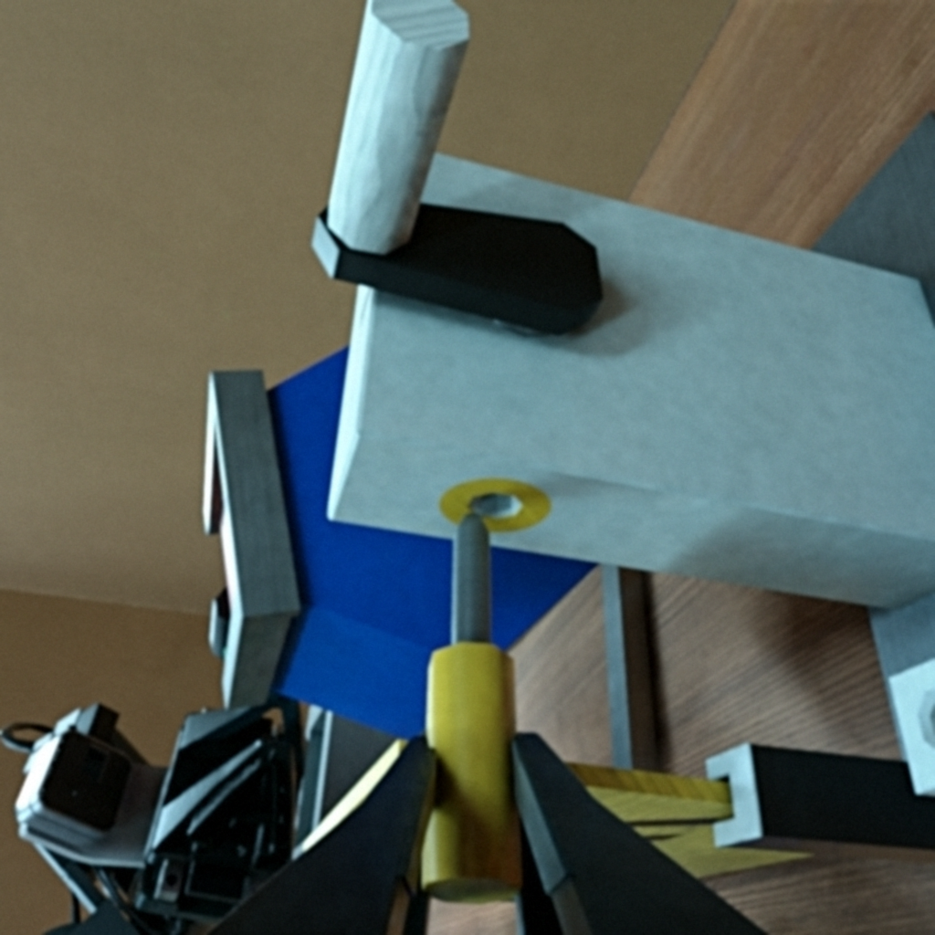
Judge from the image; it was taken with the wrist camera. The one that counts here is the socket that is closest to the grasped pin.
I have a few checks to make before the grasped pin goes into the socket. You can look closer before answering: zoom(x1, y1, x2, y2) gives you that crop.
zoom(380, 450, 590, 660)
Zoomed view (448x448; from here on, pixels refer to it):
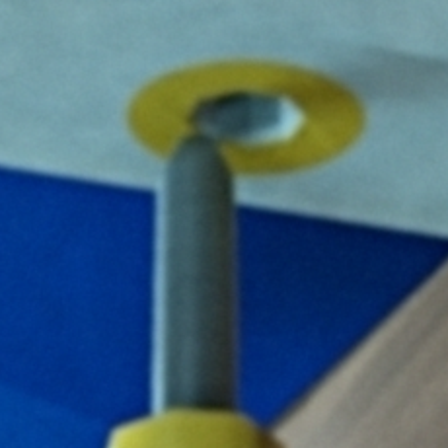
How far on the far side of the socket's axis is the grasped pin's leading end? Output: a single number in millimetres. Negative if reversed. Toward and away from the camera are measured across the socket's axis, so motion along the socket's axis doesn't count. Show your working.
Leading end at (197, 143), socket at (245, 121)
Gap along the axis ≈ 3.8 mm
Pushed straight in, it lands at (198, 112)
Its miss has a component of 8.0 px to the near side
Scale that way ≈ 4.57 px/mm
Offset = 8.0 / 4.57 = 1.8 mm
So: -1.8
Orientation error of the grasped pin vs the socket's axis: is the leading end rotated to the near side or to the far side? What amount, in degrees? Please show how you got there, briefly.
Leading end at (197, 143)
30 mm back along its center line: (196, 393)
If it were straight, that would be at (188, 414)
The difference has a component of 17.3 px to the near side
At about 3.69 px/mm, that's 17.3 / 3.69 = 4.7 mm
Its back end leans asin(4.7 / 30) = 9° that way, so its leading end points to the far side
So: 9 deg to the far side
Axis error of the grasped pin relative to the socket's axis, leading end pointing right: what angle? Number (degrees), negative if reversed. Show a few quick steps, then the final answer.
Leading end at (197, 143)
30 mm back along its center line: (196, 393)
If it were straight, that would be at (188, 414)
The difference has a component of 7.6 px right
At about 10.39 px/mm, that's 7.6 / 10.39 = 0.7 mm
Its back end leans asin(0.7 / 30) = 1° that way, so its leading end points left
So: -1
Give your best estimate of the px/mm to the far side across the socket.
4.5
